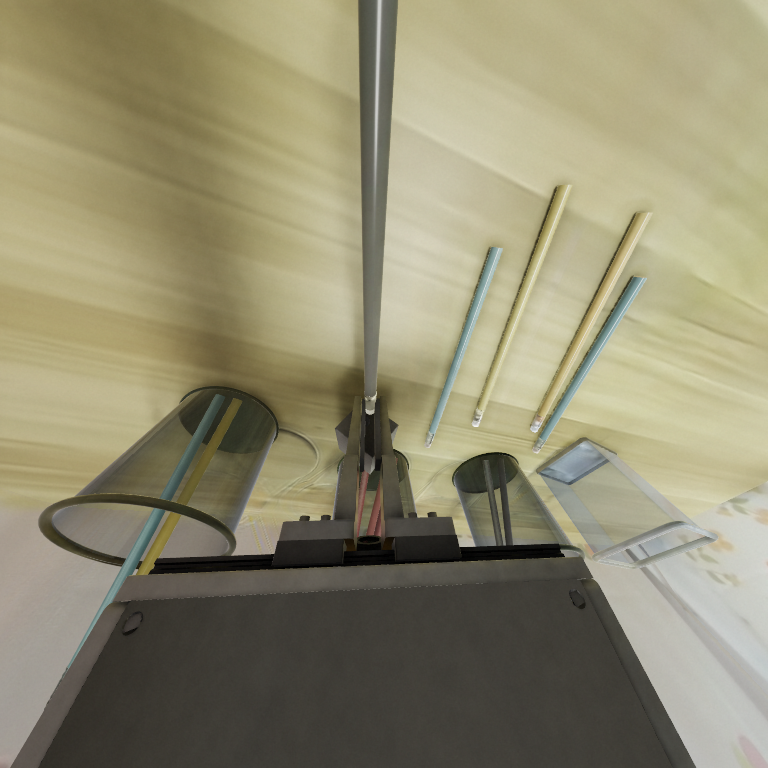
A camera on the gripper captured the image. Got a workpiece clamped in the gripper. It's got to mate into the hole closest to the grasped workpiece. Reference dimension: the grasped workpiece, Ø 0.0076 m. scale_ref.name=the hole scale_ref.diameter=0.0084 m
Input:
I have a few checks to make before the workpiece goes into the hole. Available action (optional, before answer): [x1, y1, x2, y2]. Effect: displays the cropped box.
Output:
[320, 360, 420, 460]
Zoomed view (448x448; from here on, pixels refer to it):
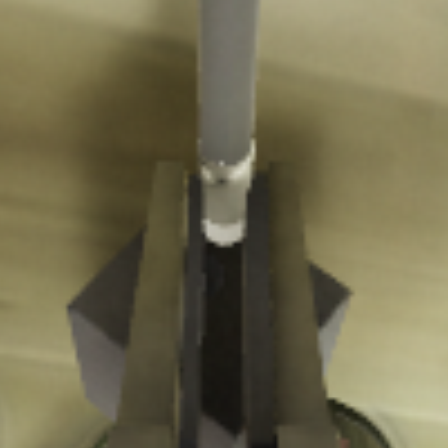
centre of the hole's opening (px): (199, 274)
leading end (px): (224, 227)
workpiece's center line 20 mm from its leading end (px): (226, 155)
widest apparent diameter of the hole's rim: 50 px
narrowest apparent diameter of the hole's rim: 45 px
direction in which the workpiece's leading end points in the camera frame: [-0.06, 0.59, 0.80]
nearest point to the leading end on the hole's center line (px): (202, 222)
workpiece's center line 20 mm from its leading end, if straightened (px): (230, 157)
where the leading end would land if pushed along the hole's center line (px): (220, 279)
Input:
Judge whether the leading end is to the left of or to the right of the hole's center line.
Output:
right
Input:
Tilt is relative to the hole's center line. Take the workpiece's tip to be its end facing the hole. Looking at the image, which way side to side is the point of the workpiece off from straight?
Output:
Right
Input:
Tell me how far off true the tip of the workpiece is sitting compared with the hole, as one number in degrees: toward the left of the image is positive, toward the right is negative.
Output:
-2°
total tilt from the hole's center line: 2°
